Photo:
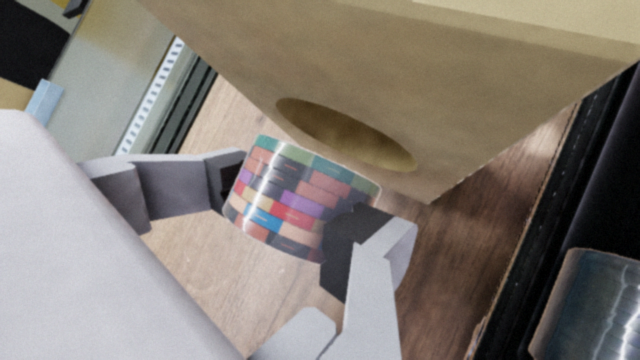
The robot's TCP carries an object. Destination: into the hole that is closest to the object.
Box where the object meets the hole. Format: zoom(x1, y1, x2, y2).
zoom(170, 10, 490, 330)
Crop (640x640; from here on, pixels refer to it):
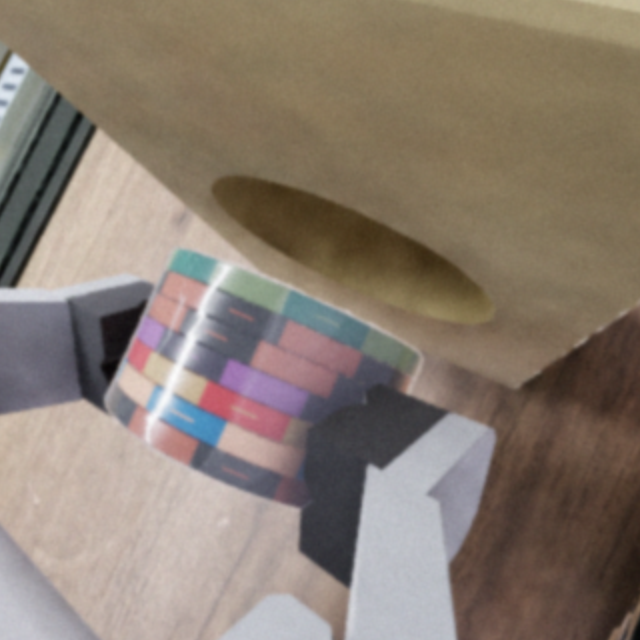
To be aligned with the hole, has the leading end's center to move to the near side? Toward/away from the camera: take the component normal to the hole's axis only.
Yes
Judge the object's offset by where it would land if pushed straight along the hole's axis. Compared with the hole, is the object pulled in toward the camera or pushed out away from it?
Pushed out
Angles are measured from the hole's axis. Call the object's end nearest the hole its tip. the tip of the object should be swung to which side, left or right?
right
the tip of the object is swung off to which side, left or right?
left
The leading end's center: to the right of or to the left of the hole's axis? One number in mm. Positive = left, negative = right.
3.8
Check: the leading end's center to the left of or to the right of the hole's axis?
Left
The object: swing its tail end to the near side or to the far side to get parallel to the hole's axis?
Near side
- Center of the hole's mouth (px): [349, 258]
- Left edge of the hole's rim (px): [212, 194]
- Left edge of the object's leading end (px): [176, 247]
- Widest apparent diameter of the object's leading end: 274 px
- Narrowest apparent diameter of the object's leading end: 23 px
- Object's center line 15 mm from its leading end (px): [261, 390]
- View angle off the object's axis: 85 deg
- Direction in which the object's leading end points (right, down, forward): [0.40, -0.92, 0.01]
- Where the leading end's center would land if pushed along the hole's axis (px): [321, 256]
